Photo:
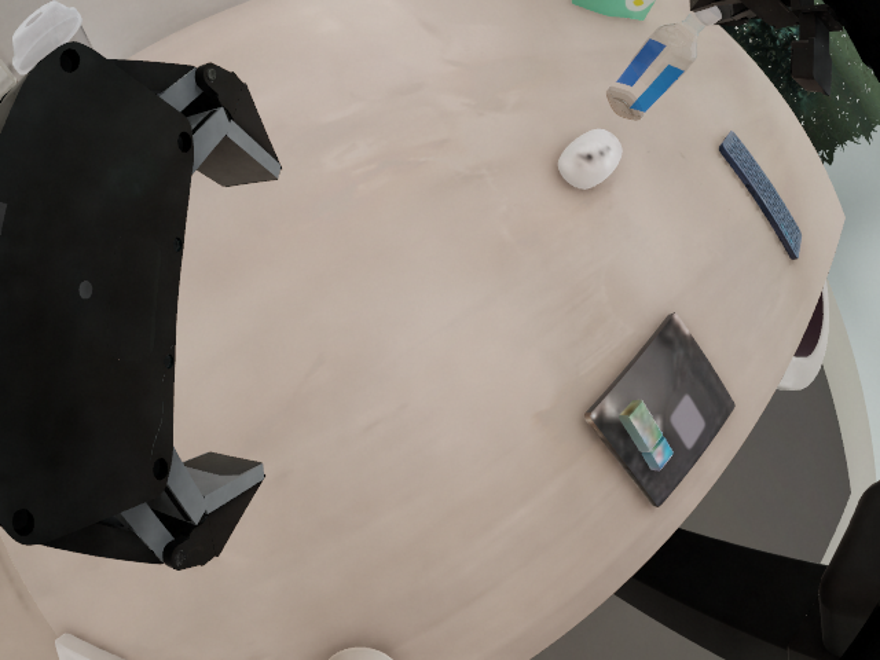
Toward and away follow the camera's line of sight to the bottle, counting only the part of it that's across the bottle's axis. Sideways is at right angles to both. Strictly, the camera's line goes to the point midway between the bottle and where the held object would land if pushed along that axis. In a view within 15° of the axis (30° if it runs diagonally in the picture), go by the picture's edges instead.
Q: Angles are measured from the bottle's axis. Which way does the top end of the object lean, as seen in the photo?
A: Right
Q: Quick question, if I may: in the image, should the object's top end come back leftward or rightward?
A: It should come back 10° leftward.
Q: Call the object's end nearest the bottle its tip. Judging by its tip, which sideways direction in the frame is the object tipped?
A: Left
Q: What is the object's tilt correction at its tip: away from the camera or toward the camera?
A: The tip needs 12° toward the camera.
